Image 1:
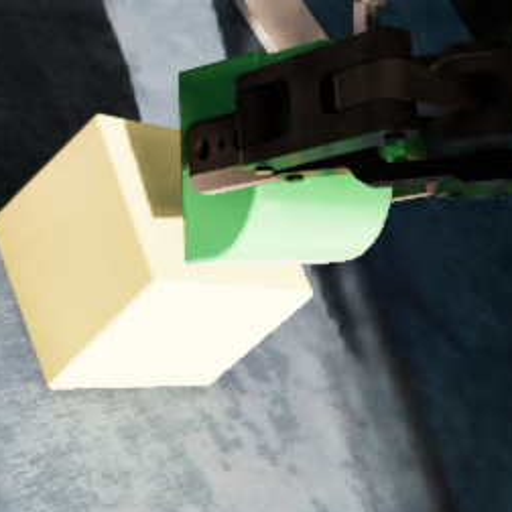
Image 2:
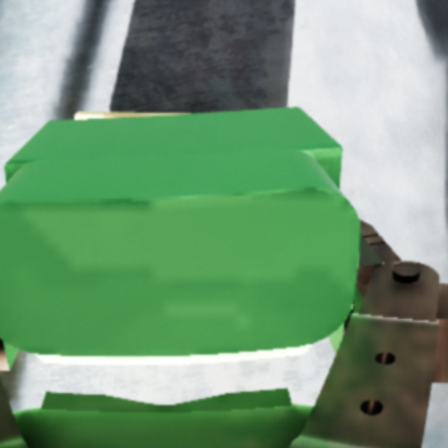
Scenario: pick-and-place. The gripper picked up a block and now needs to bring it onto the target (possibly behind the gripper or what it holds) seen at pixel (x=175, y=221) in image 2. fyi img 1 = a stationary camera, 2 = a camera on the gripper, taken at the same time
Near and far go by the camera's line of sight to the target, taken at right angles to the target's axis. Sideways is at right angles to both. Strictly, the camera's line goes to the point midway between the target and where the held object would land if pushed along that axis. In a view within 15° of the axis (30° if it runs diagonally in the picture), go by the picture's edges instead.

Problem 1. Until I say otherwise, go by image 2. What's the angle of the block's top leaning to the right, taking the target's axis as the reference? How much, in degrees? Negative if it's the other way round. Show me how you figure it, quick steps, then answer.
Lower end at (174, 227)
50 mm back along its center line: (171, 340)
If it were straight, that would be at (173, 213)
The difference has a component of 3.3 px to the left
At about 5.71 px/mm, that's 3.3 / 5.71 = 0.6 mm
Its top leans asin(0.6 / 50) = 1° that way, so its lower end points to the right
=> -1
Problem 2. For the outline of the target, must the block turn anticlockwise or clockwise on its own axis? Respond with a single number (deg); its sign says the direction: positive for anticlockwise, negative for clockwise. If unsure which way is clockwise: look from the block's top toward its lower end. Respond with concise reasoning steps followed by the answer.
Across its lower end, its midline runs from (48, 230) to (300, 218)
Matched to the target, that would run from (48, 222) to (300, 226)
So it's rolled about 4° anticlockwise
=> -4
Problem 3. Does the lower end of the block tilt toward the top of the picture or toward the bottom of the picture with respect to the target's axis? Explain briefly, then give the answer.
Lower end at (174, 227)
50 mm back along its center line: (171, 340)
If it were straight, that would be at (173, 213)
The difference has a component of 129.0 px toward the bottom of the picture
At about 5.54 px/mm, that's 129.0 / 5.54 = 23.3 mm
Its top leans asin(23.3 / 50) = 28° that way, so its lower end points toward the top of the picture
=> up
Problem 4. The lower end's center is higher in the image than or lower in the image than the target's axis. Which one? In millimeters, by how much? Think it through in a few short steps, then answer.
Lower end at (174, 227), target at (175, 221)
Gap along the axis ≈ 24.5 mm
Pushed straight on, it lands at (174, 231)
Its miss has a component of 9.6 px toward the bottom of the picture
Scale that way ≈ 3.16 px/mm
Offset = 9.6 / 3.16 = 3.0 mm
=> 3.0 mm lower
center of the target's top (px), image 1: (209, 207)
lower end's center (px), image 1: (254, 174)
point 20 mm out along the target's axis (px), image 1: (243, 175)
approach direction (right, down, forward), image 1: [-0.73, 0.53, 0.43]
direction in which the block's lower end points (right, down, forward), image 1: [-0.85, 0.07, 0.52]
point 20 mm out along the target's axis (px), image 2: (175, 217)
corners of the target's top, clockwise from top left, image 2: (68, 109), (286, 112), (289, 331), (55, 326)
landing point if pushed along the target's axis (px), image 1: (211, 214)
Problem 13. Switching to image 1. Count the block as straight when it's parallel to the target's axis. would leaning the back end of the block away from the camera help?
yes
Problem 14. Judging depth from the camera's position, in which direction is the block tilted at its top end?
Toward the camera's position
